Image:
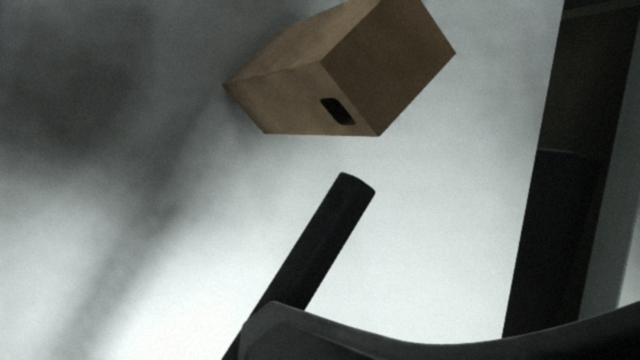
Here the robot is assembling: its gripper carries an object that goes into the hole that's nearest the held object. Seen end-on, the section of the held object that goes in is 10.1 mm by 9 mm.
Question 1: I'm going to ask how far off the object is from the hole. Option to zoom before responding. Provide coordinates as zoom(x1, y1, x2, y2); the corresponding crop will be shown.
zoom(210, 30, 490, 310)
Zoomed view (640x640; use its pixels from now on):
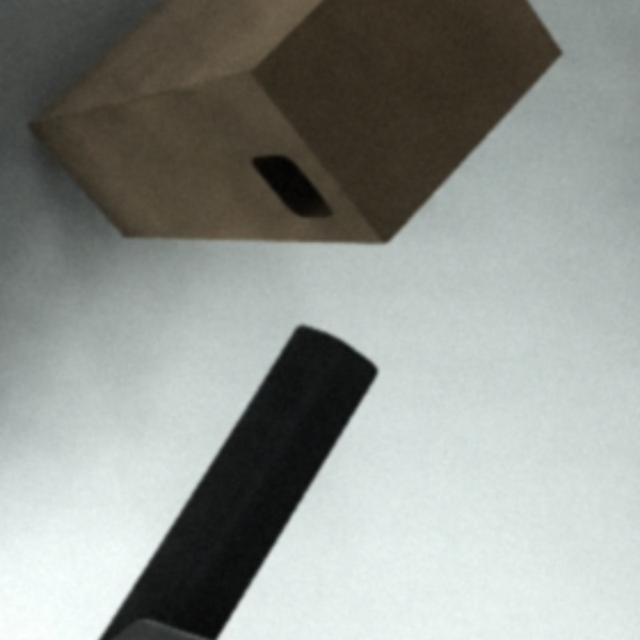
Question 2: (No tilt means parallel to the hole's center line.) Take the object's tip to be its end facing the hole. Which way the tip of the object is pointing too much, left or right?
It points too much to the left.
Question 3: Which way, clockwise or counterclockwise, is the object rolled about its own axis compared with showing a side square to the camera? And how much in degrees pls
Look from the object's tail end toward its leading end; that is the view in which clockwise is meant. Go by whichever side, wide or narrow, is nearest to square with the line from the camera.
Clockwise, 33°
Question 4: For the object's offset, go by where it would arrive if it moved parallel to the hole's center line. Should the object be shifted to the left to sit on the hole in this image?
Yes
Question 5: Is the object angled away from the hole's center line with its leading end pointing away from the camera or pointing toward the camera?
Toward
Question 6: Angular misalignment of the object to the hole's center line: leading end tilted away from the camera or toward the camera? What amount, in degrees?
Toward, 10°
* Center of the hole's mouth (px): (291, 186)
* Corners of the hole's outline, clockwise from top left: (246, 157), (288, 153), (338, 217), (295, 217)
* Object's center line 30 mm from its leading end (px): (209, 555)
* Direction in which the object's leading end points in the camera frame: [0.53, -0.84, 0.09]
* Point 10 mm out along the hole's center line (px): (238, 242)
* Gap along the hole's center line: 1.1 cm
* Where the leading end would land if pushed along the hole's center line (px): (396, 282)
